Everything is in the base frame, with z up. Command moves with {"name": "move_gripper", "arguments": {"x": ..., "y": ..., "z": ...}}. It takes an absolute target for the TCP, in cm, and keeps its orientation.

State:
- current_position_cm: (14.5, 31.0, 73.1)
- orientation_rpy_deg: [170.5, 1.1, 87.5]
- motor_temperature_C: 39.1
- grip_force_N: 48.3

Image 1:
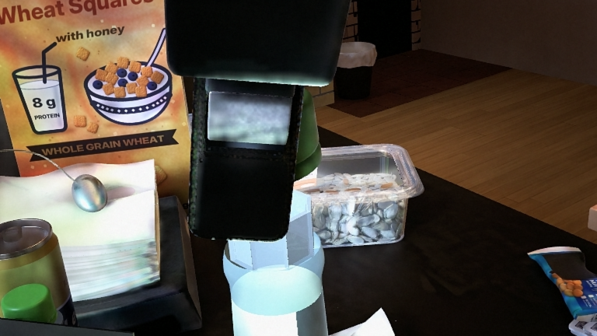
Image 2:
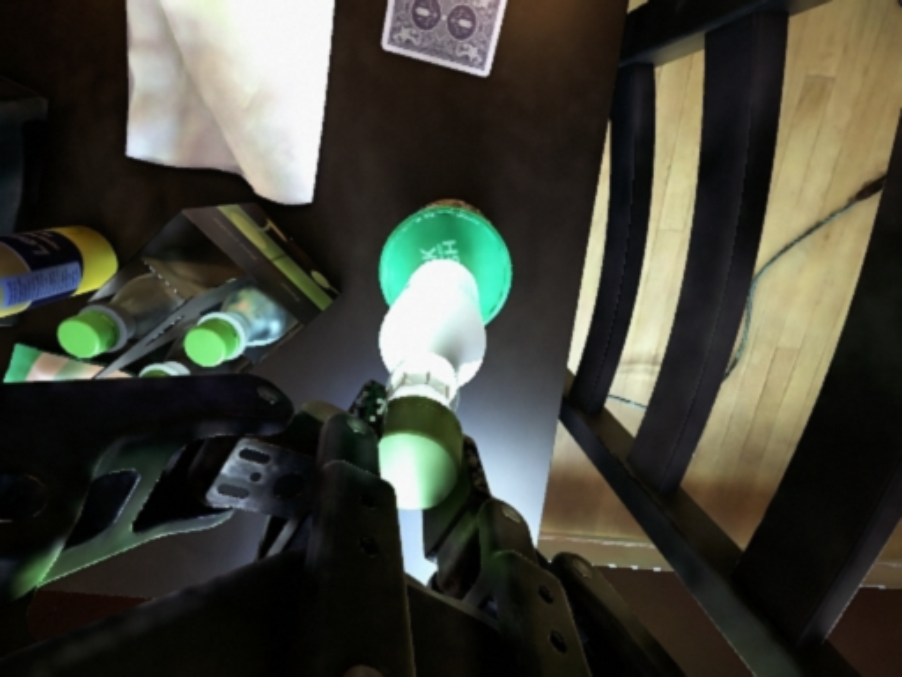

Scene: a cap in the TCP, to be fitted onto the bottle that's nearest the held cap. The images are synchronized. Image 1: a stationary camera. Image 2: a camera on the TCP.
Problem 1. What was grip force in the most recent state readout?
48.3 N
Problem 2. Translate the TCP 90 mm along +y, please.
{"name": "move_gripper", "arguments": {"x": 14.5, "y": 40.0, "z": 73.1}}
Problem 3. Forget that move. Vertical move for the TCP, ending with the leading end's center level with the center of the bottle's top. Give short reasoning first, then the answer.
Now at (14.5, 31.0, 73.1)
Move by (0.0, 0.0, -1.1)
x: 14.5 + 0.0 = 14.5
y: 31.0 + 0.0 = 31.0
z: 73.1 - 1.1 = 72.0
=> {"name": "move_gripper", "arguments": {"x": 14.5, "y": 31.0, "z": 72.0}}
